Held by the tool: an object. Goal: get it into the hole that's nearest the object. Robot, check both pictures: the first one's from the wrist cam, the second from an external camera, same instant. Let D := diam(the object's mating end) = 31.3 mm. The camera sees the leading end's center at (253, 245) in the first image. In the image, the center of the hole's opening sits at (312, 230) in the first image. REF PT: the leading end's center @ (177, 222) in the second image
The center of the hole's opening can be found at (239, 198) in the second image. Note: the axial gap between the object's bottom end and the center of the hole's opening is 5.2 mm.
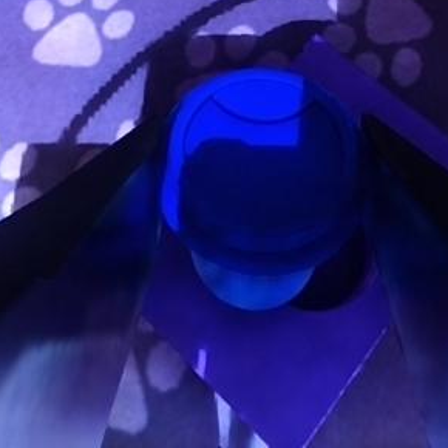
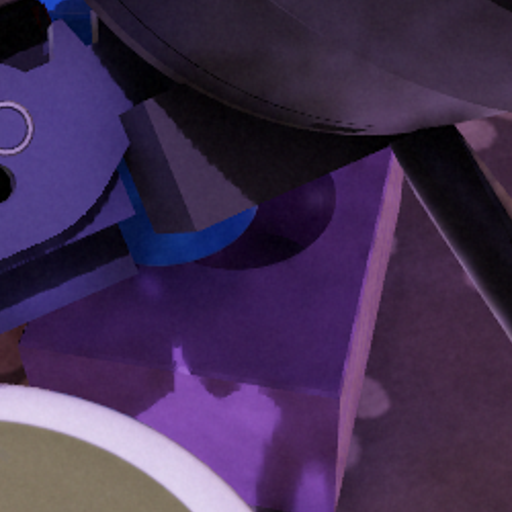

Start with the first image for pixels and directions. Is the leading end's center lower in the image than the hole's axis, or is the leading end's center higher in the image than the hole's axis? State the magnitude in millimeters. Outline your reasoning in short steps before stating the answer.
Leading end at (253, 245), hole at (312, 230)
Gap along the axis ≈ 5.2 mm
Pushed straight in, it lands at (253, 248)
Its miss has a component of 18.0 px down in the image
Scale that way ≈ 4.76 px/mm
Offset = 18.0 / 4.76 = 3.8 mm
=> 3.8 mm lower
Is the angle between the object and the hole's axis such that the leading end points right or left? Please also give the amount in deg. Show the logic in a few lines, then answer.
Leading end at (253, 245)
30 mm back along its center line: (259, 183)
If it were straight, that would be at (257, 228)
The difference has a component of 3.5 px right
At about 5.44 px/mm, that's 3.5 / 5.44 = 0.6 mm
Its tail end leans asin(0.6 / 30) = 1° that way, so its leading end points left
=> 1° left
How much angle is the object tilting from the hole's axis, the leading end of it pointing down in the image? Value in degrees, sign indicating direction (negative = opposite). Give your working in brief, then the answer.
Leading end at (253, 245)
30 mm back along its center line: (259, 183)
If it were straight, that would be at (257, 228)
The difference has a component of 45.2 px up in the image
At about 5.7 px/mm, that's 45.2 / 5.7 = 7.9 mm
Its tail end leans asin(7.9 / 30) = 15° that way, so its leading end points down in the image
=> 15
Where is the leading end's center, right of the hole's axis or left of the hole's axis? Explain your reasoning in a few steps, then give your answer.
Leading end at (253, 245), hole at (312, 230)
Gap along the axis ≈ 5.2 mm
Pushed straight in, it lands at (253, 248)
Its miss has a component of 60.6 px left
Scale that way ≈ 4.45 px/mm
Offset = 60.6 / 4.45 = 13.6 mm
=> Left
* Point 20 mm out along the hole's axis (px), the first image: (322, 217)
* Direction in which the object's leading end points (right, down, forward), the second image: [0.25, 0.76, 0.60]
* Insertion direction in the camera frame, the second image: [0.17, 0.59, 0.79]
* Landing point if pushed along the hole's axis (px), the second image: (180, 242)
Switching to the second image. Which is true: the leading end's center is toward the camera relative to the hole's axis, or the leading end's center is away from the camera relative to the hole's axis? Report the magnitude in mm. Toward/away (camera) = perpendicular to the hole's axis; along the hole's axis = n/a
9.1 mm toward
